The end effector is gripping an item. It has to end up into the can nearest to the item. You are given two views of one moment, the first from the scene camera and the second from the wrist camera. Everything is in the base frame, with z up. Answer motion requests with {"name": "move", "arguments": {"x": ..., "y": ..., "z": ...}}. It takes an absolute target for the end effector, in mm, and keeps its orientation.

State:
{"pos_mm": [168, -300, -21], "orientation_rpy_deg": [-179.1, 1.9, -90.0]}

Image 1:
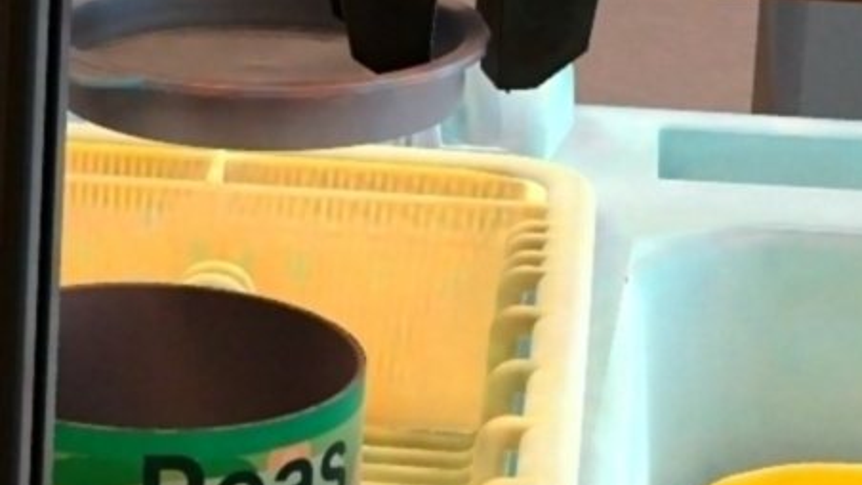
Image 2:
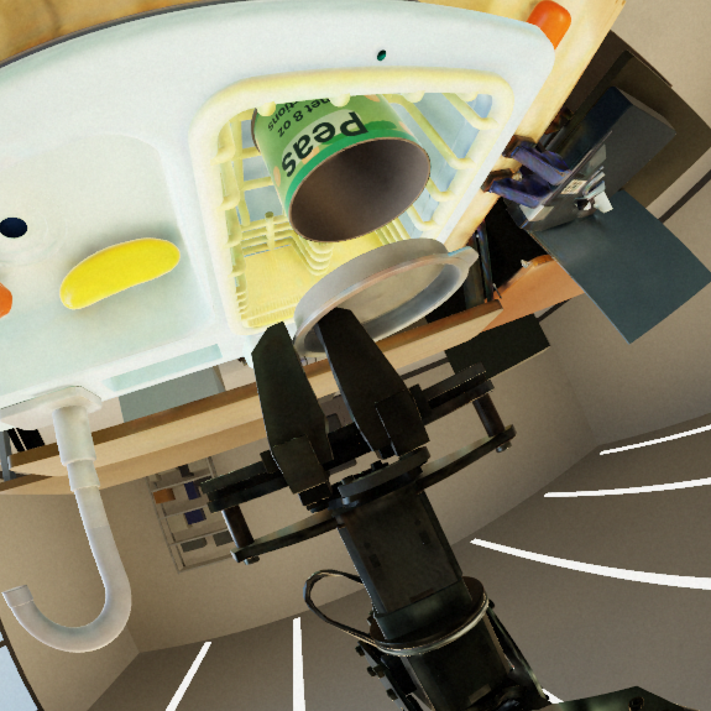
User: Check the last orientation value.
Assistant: [-179.1, 1.9, -90.0]

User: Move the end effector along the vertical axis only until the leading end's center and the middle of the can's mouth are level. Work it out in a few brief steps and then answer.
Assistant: Now at [168, -300, -21]
Move by [0, 0, -41]
x: 168 + 0 = 168
y: -300 + 0 = -300
z: -21 - 41 = -62
Answer: {"name": "move", "arguments": {"x": 168, "y": -300, "z": -62}}
